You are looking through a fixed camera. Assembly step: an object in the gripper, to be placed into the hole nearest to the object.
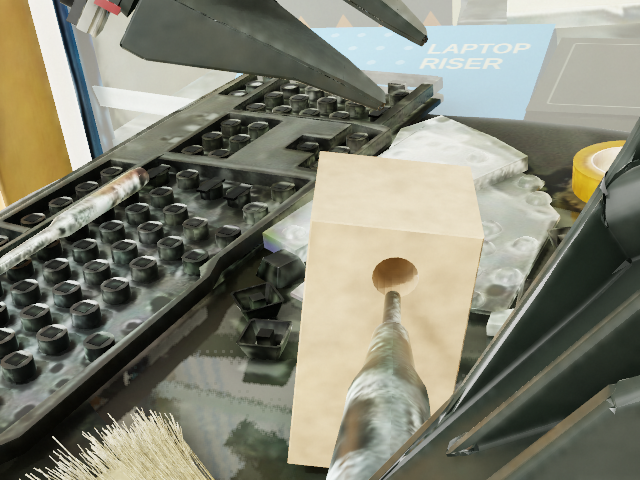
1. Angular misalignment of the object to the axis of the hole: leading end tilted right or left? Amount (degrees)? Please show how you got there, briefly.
Leading end at (392, 298)
50 mm back along its center line: (388, 395)
If it were straight, that would be at (395, 416)
The difference has a component of 6.4 px left
At about 4.53 px/mm, that's 6.4 / 4.53 = 1.4 mm
Its tail end leans asin(1.4 / 50) = 2° that way, so its leading end points right
So: Right, 2 deg

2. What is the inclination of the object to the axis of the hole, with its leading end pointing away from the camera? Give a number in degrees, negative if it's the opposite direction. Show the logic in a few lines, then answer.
Leading end at (392, 298)
50 mm back along its center line: (388, 395)
If it were straight, that would be at (395, 416)
The difference has a component of 20.5 px towards the camera
At about 3.6 px/mm, that's 20.5 / 3.6 = 5.7 mm
Its tail end leans asin(5.7 / 50) = 7° that way, so its leading end points away from the camera
So: 7

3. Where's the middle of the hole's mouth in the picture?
(395, 277)

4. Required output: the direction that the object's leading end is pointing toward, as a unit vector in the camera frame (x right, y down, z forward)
[0.09, -0.37, 0.92]

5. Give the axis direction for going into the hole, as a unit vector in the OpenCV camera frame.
[0.06, -0.48, 0.88]

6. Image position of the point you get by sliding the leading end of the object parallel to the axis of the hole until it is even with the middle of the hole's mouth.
(392, 280)

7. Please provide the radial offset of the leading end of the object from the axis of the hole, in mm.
1.2 mm
